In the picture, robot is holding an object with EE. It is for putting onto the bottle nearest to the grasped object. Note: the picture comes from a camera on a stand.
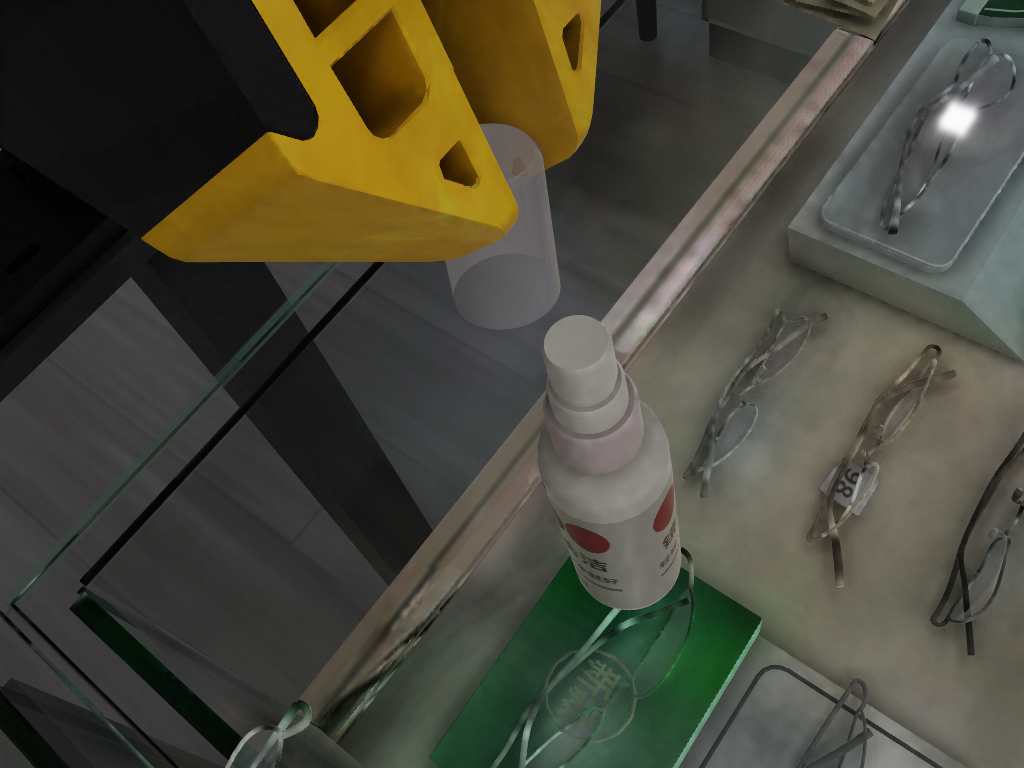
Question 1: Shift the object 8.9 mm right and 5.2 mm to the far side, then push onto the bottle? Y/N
No. Tilt the object's back end 4.3° left and 8.3° to the near side, pivoting on its lower end. Then make that move, and push it straight on.
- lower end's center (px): [506, 290]
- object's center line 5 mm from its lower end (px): [502, 266]
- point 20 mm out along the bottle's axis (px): [561, 272]
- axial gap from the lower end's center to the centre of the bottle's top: 25.9 mm
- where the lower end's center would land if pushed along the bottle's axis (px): [533, 377]
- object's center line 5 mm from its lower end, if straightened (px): [500, 270]
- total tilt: 9.3°
